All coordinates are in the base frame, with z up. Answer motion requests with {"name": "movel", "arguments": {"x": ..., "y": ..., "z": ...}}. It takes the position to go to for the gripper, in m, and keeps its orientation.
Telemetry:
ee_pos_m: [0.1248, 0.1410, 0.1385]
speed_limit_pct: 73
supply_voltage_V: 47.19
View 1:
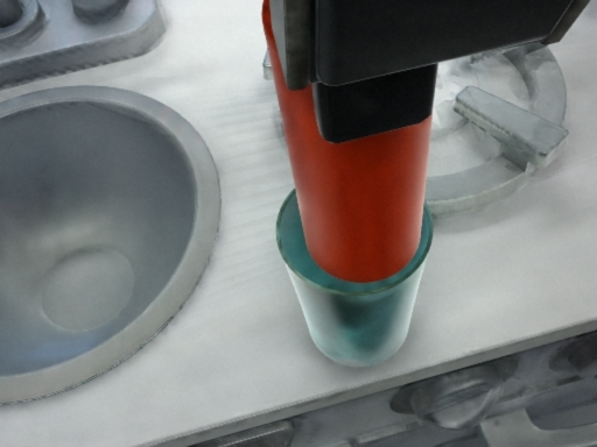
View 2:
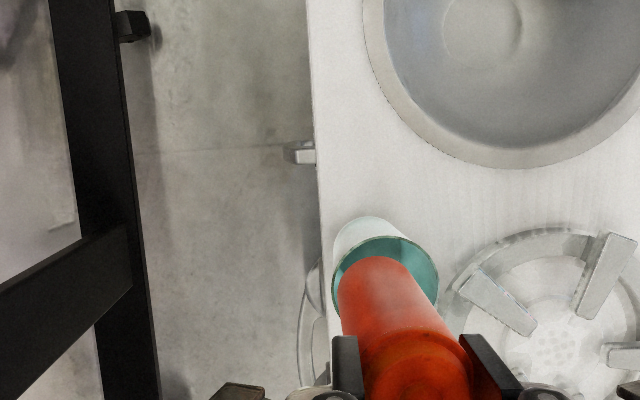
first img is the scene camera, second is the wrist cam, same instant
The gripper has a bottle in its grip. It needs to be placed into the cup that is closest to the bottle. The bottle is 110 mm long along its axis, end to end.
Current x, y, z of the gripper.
[0.1248, 0.1410, 0.1385]
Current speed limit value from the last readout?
73%
